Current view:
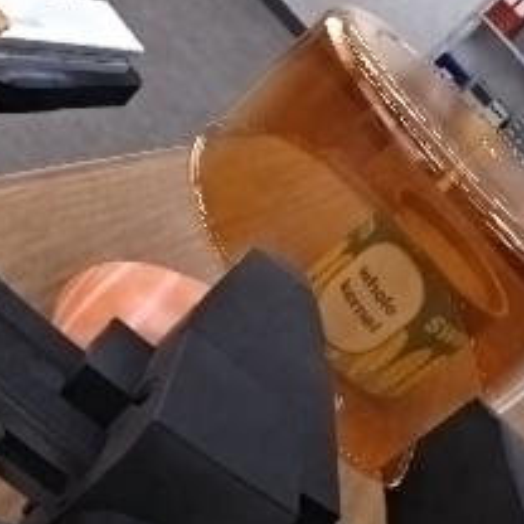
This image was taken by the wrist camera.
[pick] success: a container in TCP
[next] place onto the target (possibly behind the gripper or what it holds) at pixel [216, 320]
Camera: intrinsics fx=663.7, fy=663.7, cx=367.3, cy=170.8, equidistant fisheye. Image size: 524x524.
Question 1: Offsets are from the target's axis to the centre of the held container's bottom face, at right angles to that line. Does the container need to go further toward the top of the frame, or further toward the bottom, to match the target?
Further toward the top

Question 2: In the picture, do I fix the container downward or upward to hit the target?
Fix it upward in the picture.

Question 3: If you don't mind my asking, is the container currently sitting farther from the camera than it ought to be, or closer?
closer

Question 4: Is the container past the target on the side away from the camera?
No

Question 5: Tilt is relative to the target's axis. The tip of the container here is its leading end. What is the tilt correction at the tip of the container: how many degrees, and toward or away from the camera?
1.6° toward the camera

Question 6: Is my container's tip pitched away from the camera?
Yes.
